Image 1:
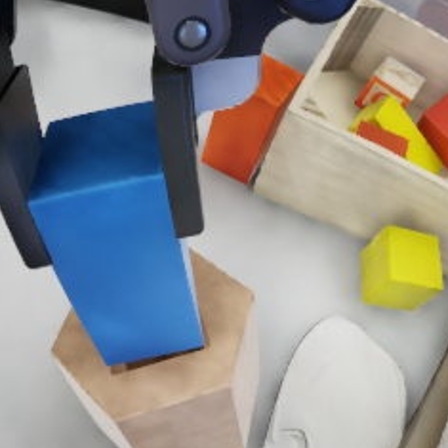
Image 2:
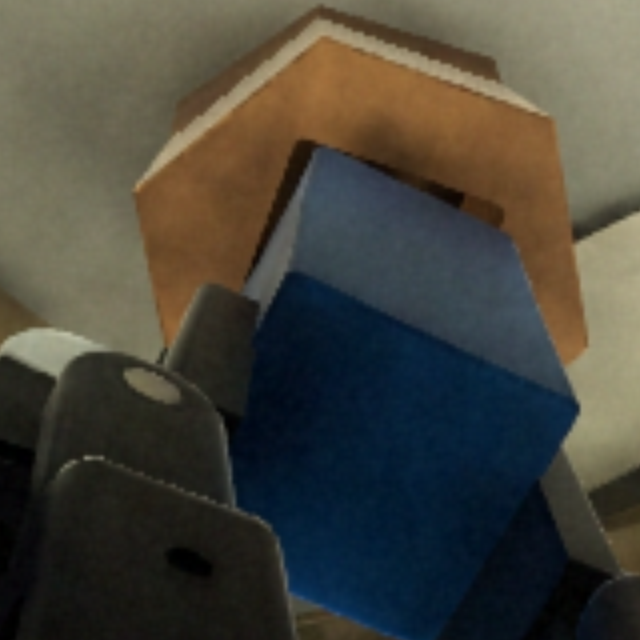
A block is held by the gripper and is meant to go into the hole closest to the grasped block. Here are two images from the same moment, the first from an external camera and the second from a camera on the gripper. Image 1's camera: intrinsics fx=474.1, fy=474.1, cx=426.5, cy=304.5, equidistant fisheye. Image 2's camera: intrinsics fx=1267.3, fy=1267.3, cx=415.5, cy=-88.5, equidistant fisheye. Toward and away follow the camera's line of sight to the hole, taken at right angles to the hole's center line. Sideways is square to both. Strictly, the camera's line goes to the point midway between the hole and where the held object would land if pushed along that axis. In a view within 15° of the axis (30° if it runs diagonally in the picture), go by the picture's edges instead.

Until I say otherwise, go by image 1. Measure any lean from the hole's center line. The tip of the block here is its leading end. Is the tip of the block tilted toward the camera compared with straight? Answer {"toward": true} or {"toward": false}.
{"toward": false}
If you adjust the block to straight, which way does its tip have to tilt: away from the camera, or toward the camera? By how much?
Toward the camera, 3 degrees
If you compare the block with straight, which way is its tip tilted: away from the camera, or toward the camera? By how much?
Away from the camera, 3 degrees
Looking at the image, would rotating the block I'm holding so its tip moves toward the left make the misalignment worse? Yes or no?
No
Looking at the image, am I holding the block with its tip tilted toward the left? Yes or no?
No
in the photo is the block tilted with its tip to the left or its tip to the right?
right
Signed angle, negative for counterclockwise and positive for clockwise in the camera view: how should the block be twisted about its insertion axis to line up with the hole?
-7°
